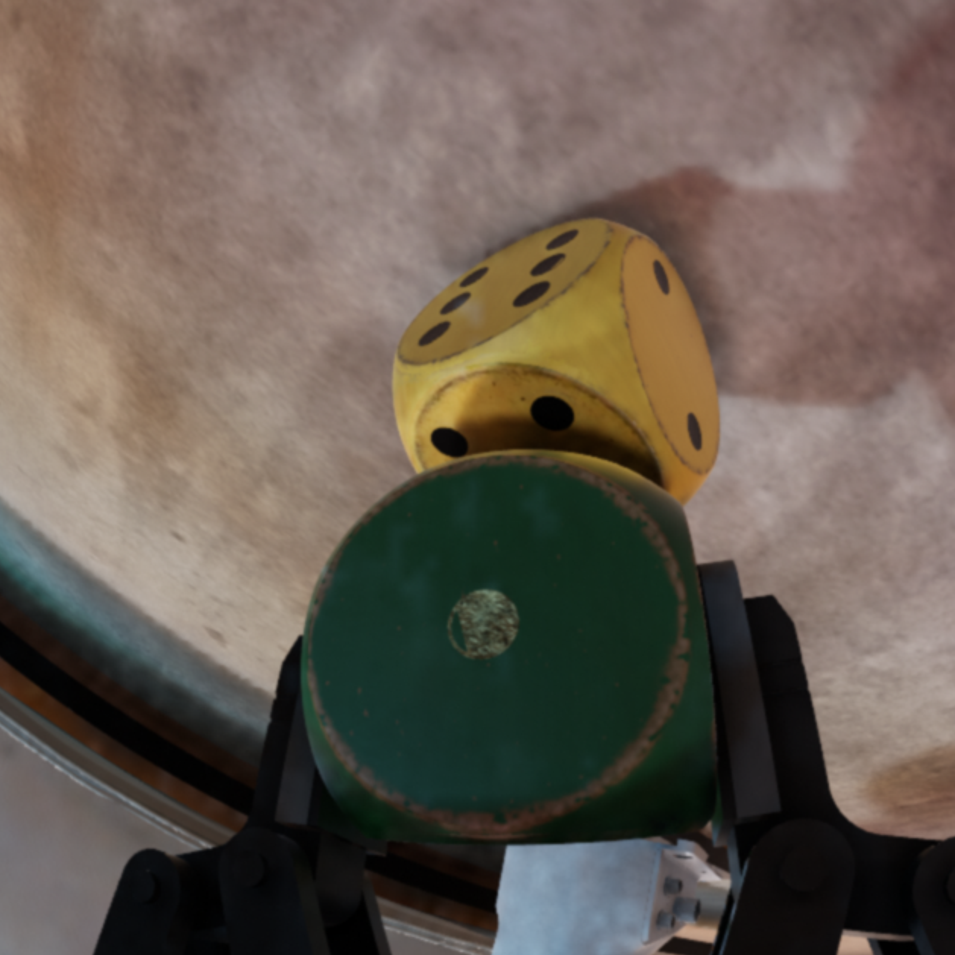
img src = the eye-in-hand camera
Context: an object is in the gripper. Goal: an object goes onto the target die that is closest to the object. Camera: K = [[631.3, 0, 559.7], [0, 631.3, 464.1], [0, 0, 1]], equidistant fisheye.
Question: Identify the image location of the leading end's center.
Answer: (526, 527)
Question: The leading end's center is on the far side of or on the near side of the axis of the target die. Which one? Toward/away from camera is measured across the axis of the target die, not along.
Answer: Far side
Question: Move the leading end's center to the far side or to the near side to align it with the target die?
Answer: Near side
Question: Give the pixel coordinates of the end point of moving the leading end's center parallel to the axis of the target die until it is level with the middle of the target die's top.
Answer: (541, 485)
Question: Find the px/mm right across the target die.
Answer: 5.8
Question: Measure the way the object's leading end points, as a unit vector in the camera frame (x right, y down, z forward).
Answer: [-0.04, -0.84, 0.55]
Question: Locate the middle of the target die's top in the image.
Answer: (530, 472)
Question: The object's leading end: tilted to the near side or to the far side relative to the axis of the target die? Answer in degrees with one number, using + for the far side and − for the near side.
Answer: -7
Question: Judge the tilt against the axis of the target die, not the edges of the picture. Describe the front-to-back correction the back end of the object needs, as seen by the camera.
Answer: Leaning toward the camera
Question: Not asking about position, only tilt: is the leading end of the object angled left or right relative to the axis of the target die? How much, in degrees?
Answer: Left, 18°
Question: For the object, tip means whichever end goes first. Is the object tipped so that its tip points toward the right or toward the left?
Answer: Its tip points toward the left.
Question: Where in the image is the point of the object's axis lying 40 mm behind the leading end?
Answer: (531, 777)
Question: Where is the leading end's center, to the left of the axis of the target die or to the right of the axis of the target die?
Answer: Right
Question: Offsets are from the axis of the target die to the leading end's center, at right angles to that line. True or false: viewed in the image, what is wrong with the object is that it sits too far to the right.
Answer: True
